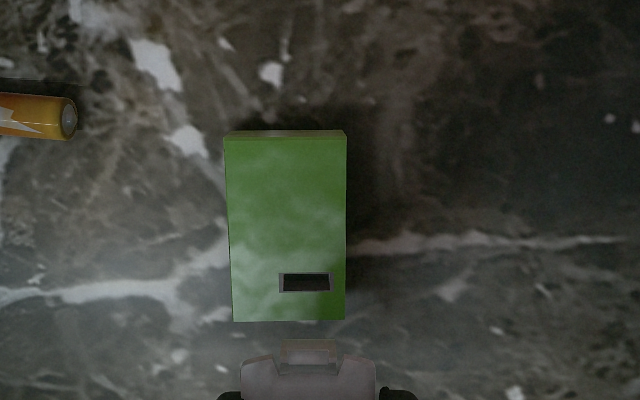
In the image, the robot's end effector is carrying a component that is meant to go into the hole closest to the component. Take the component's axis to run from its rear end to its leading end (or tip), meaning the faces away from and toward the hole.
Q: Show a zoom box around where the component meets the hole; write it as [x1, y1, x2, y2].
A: [250, 230, 420, 400]
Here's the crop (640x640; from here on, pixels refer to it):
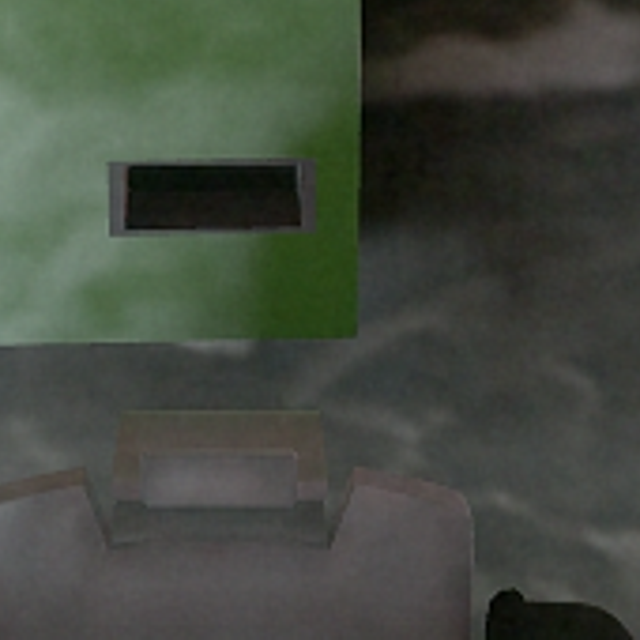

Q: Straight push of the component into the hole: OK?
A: No. Move the component 3 mm toward the camera. Then slide it straight in.
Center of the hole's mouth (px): (212, 197)
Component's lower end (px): (220, 420)
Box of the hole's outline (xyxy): [123, 163, 301, 230]
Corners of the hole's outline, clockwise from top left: (123, 166), (301, 163), (301, 227), (124, 230)
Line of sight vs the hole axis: 23 degrees
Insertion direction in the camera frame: [-0.03, -0.24, 0.97]
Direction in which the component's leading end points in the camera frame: [-0.02, -0.23, 0.97]
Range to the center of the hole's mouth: 12.4 cm
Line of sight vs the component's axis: 29 degrees
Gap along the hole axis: 23 mm
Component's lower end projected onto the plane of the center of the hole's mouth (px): (217, 237)
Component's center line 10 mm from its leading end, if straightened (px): (222, 527)
